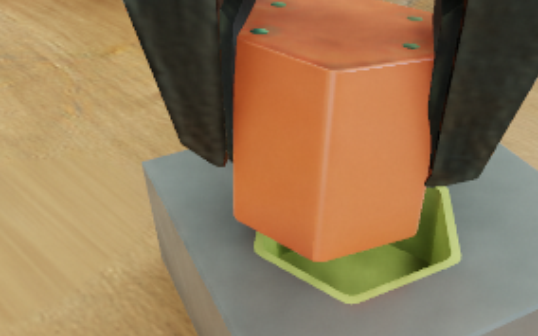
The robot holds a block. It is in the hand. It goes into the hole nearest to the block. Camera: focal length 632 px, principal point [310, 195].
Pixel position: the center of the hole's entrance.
[354, 219]
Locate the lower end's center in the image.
[325, 198]
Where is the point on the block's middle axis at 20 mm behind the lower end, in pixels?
[332, 117]
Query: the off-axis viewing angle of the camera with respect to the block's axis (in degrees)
57
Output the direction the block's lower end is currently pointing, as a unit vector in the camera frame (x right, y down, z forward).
[-0.06, 0.83, 0.55]
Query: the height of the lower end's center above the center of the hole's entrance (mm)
4.1
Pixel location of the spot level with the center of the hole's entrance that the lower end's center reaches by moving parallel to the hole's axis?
[325, 213]
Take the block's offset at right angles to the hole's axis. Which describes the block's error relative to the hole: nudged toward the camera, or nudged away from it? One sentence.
It's nudged away from the camera.
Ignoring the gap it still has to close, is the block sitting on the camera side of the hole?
No
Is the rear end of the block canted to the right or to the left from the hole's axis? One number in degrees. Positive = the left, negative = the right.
-4
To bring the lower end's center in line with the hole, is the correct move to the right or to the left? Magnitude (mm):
6.6 mm right
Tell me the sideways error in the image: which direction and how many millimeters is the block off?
Left, 6.6 mm
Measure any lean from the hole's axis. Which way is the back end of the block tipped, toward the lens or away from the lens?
Away from the lens
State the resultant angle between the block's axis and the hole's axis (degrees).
6
